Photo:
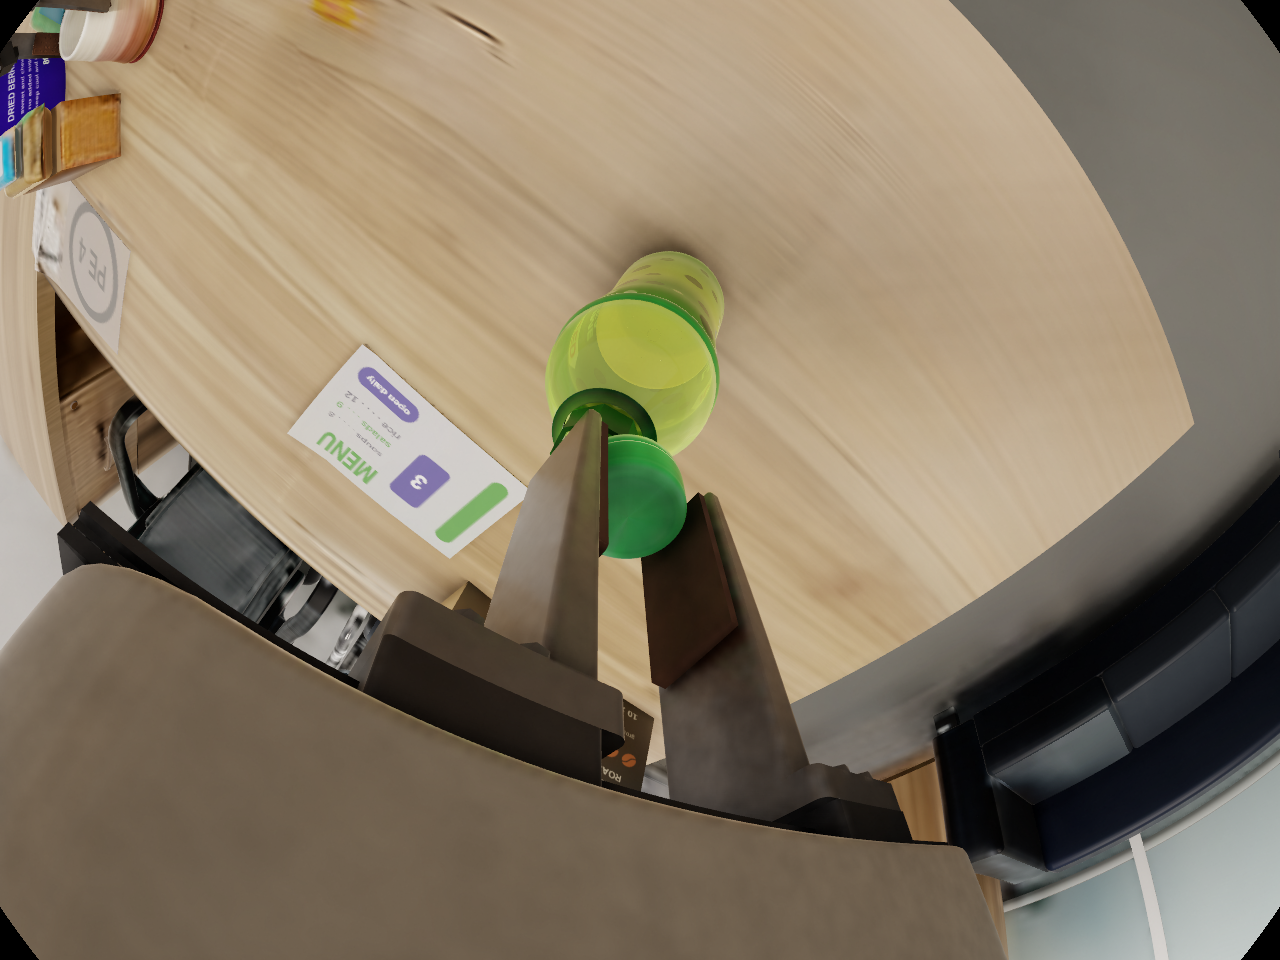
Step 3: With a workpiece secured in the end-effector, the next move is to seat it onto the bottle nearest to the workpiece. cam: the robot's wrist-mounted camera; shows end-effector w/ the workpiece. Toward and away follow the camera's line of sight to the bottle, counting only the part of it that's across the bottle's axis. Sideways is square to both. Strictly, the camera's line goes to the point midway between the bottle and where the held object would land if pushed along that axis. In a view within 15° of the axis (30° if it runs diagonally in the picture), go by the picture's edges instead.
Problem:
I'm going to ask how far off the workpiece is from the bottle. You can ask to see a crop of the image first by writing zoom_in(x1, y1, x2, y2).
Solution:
zoom_in(530, 300, 800, 570)
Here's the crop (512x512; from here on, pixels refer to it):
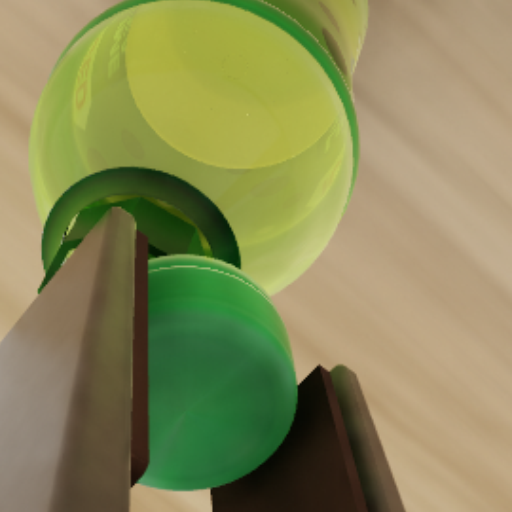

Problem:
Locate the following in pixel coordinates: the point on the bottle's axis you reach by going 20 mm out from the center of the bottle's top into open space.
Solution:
[81, 381]

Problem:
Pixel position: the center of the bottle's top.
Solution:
[118, 304]

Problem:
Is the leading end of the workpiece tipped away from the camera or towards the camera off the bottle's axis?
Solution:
Away

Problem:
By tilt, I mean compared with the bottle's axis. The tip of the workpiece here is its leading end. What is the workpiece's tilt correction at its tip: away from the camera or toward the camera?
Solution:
The tip needs 5° toward the camera.

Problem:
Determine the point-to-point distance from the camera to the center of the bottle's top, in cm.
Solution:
14.7 cm

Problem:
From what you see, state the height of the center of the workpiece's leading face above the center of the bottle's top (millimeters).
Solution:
6.0 mm

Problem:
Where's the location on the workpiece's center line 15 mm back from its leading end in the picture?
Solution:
[186, 409]

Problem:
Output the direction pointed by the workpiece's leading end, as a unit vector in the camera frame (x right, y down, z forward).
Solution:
[-0.06, -0.53, 0.85]

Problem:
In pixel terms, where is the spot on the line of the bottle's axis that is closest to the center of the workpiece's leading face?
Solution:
[108, 326]

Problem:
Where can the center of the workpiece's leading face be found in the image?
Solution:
[181, 346]

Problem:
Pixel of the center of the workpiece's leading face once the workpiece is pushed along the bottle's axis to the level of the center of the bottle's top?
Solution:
[188, 325]

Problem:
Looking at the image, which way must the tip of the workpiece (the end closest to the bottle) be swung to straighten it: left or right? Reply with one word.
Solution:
right

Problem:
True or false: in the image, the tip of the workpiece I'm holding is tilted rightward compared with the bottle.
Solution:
False

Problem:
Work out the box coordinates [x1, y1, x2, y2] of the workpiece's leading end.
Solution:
[77, 254, 284, 430]
